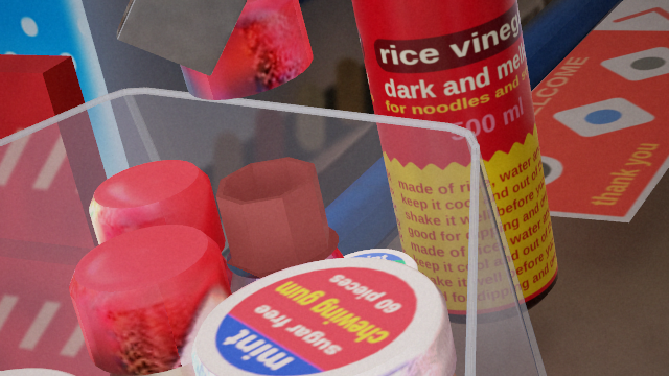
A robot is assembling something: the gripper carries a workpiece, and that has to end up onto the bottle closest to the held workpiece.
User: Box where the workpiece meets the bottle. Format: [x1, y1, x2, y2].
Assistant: [120, 0, 450, 330]
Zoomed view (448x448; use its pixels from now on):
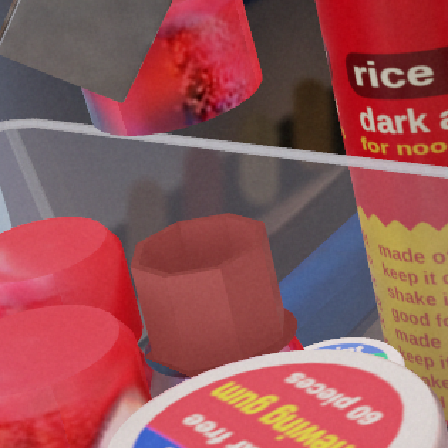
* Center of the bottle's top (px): [197, 244]
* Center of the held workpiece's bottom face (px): [177, 99]
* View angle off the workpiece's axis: 70°
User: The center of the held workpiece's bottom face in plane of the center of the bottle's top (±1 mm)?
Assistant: No
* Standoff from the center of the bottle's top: 23.0 mm
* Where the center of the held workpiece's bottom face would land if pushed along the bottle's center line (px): [207, 224]
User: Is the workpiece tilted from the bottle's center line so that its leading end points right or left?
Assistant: Right
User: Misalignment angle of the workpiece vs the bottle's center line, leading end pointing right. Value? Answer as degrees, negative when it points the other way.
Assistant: 3
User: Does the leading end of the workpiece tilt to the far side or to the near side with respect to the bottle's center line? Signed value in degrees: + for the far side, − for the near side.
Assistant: 1
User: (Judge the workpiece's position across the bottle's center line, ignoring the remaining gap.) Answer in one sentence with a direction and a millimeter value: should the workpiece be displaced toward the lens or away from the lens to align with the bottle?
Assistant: It should be displaced 7.4 mm toward the lens.
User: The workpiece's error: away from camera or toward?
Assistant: Away from the camera.
